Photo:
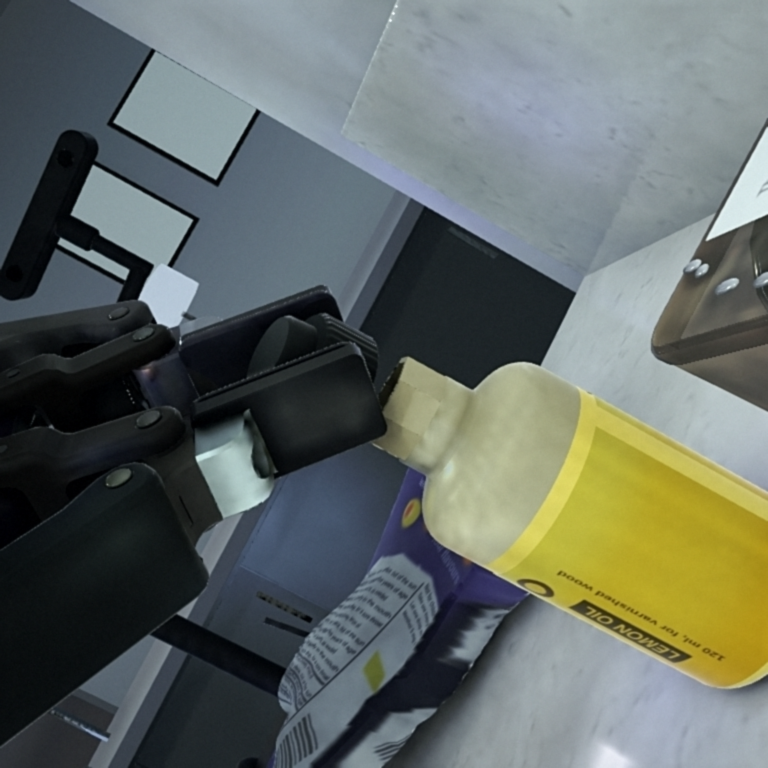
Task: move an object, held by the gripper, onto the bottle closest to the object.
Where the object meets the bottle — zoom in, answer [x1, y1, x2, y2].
[220, 290, 450, 520]
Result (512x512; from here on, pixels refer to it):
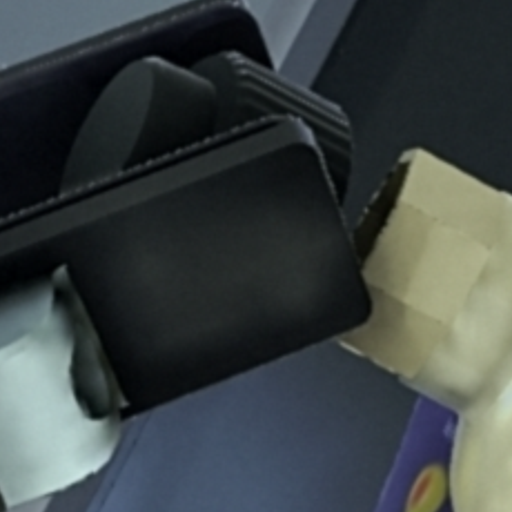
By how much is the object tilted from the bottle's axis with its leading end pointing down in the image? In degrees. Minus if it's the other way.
-2
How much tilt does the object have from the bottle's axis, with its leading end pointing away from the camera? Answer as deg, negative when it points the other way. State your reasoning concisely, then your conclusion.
If it were straight, the object would be seen about 85° from end-on
It's seen about 67° from end-on
Its back end leans 85 - 67 = 18° towards the camera, so its leading end points away from the camera
Answer: 18
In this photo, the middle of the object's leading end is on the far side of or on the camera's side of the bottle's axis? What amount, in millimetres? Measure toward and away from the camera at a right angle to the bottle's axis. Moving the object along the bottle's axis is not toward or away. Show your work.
Leading end at (277, 225), bottle at (363, 239)
Gap along the axis ≈ 8.0 mm
Pushed straight on, it lands at (345, 262)
Its miss has a component of 5.2 px away from the camera
Scale that way ≈ 1.23 px/mm
Offset = 5.2 / 1.23 = 4.2 mm
Answer: 4.2 mm to the far side
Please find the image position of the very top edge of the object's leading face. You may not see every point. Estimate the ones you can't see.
(337, 106)
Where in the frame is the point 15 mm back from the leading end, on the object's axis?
(153, 163)
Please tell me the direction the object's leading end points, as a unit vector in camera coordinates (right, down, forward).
[0.81, 0.41, 0.42]
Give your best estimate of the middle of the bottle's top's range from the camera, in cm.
22.6 cm
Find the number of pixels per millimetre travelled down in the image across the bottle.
9.9
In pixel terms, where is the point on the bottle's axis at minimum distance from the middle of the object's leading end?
(294, 202)
